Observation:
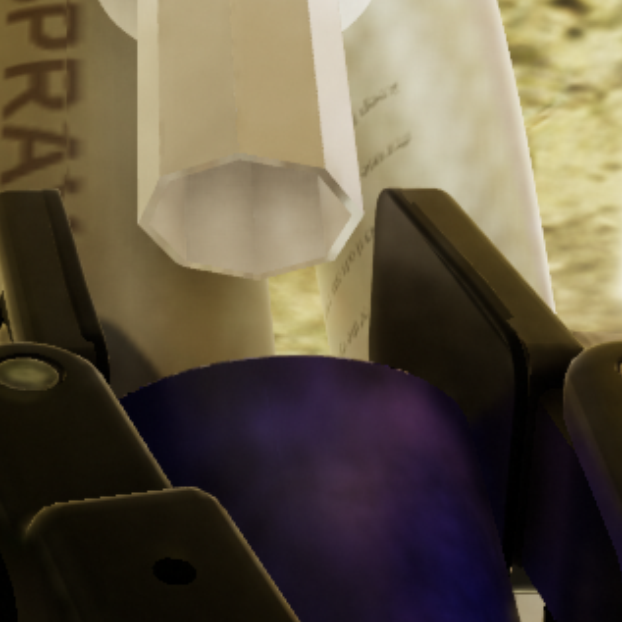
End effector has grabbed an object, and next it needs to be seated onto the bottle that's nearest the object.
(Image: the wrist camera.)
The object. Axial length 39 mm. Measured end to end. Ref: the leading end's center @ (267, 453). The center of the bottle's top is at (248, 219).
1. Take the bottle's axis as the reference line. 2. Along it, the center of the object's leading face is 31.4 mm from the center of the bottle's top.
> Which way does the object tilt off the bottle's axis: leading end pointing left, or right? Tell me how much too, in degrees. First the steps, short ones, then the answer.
Leading end at (267, 453)
10 mm back along its center line: (286, 564)
If it were straight, that would be at (273, 563)
The difference has a component of 12.9 px right
At about 12.04 px/mm, that's 12.9 / 12.04 = 1.1 mm
Its tail end leans asin(1.1 / 10) = 6° that way, so its leading end points left
Answer: 6° left

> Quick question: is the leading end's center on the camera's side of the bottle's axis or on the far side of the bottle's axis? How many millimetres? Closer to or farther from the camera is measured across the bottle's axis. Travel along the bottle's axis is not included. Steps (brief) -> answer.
Leading end at (267, 453), bottle at (248, 219)
Gap along the axis ≈ 31.4 mm
Pushed straight on, it lands at (249, 169)
Its miss has a component of 49.7 px towards the camera
Scale that way ≈ 5.56 px/mm
Offset = 49.7 / 5.56 = 8.9 mm
Answer: 8.9 mm to the camera's side
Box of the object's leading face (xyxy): [71, 352, 468, 539]
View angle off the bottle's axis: 55°
